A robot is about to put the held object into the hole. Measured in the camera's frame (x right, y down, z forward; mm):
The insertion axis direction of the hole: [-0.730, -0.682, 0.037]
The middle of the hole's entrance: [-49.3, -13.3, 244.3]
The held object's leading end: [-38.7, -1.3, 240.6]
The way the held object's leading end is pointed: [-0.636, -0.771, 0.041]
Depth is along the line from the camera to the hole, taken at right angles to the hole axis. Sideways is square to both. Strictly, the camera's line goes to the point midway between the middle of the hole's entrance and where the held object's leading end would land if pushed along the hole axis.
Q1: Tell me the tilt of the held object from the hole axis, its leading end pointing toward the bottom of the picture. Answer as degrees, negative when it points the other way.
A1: -7.4
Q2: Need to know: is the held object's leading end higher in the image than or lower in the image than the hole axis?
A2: Lower
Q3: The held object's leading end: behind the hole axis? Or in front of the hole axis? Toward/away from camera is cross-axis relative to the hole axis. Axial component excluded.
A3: In front
